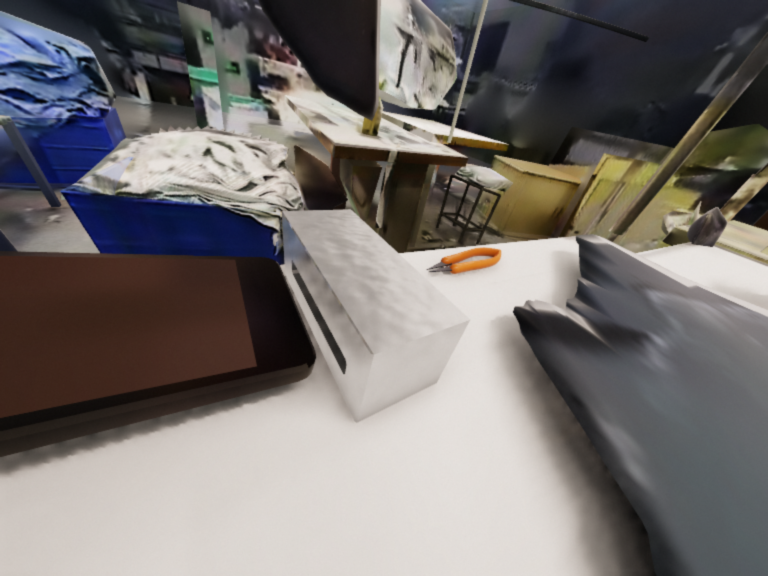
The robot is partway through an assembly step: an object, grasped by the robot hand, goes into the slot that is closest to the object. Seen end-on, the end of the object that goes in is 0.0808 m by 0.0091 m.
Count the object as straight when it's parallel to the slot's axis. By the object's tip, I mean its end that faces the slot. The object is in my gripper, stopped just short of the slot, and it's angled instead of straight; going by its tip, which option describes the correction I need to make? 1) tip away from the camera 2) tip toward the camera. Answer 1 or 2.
2
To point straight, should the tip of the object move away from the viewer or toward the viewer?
toward
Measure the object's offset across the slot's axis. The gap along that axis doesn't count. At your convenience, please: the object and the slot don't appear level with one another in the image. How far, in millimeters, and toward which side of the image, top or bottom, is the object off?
Toward the top, 3 mm
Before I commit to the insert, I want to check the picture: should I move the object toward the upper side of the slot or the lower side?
Move it toward the lower side in the picture.
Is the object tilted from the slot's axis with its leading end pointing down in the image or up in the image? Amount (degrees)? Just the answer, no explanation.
down, 7°
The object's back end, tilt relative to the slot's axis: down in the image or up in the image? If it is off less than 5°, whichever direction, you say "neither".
up
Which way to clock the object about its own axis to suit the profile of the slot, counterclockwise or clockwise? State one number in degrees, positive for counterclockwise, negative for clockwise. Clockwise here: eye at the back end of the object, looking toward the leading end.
0
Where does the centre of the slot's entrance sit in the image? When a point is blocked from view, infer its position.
(313, 307)
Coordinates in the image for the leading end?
(293, 305)
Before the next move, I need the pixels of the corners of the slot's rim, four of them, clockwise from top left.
(291, 258), (347, 361), (344, 376), (291, 272)
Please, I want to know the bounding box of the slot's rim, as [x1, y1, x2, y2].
[291, 258, 347, 376]
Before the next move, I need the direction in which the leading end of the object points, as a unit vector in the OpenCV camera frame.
[0.82, -0.04, 0.58]
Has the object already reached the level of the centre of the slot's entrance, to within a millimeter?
no
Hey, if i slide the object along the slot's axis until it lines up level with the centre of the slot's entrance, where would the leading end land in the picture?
(313, 301)
